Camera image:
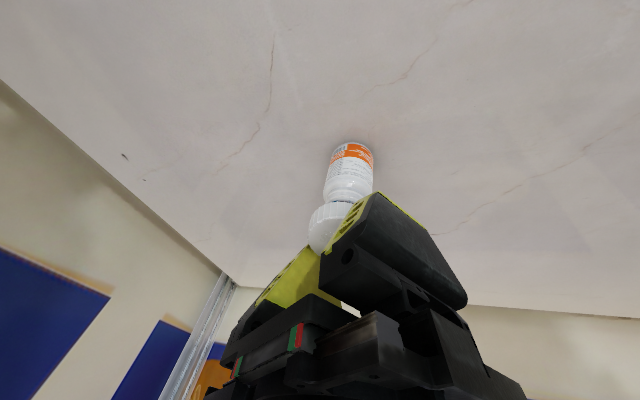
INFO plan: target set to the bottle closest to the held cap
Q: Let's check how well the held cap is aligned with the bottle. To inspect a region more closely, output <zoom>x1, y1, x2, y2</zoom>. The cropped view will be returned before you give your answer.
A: <zoom>270, 160, 400, 290</zoom>
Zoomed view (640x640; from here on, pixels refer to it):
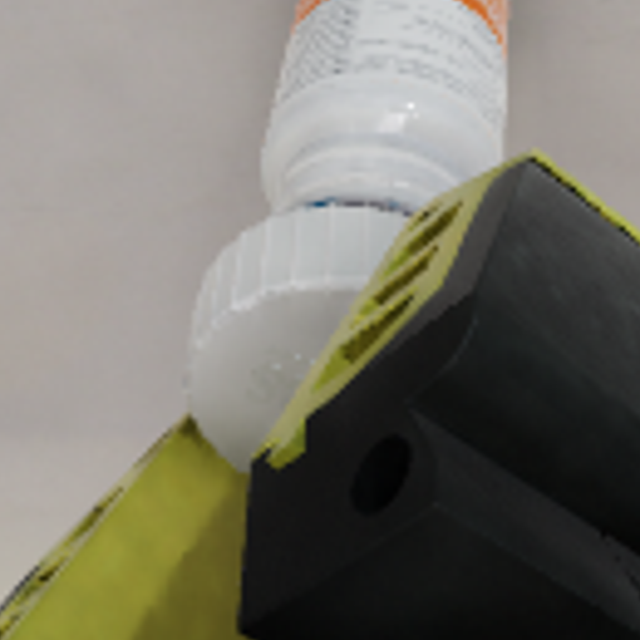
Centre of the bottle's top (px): (366, 271)
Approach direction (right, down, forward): [0.18, -0.73, 0.66]
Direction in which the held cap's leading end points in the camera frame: [0.10, -0.59, 0.80]
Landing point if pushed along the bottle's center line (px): (365, 184)

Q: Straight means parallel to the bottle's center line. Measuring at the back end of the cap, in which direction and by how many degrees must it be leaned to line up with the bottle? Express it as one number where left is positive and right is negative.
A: +4°

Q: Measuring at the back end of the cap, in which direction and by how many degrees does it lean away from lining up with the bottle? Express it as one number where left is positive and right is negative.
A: -4°

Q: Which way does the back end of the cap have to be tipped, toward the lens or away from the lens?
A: Away from the lens

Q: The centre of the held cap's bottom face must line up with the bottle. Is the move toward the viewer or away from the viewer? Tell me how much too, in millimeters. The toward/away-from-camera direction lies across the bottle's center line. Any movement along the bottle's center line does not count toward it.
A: Away, 21.2 mm

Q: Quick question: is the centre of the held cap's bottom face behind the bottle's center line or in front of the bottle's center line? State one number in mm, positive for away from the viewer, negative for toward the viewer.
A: -21.2
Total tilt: 12°
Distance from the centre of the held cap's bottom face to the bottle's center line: 21.3 mm
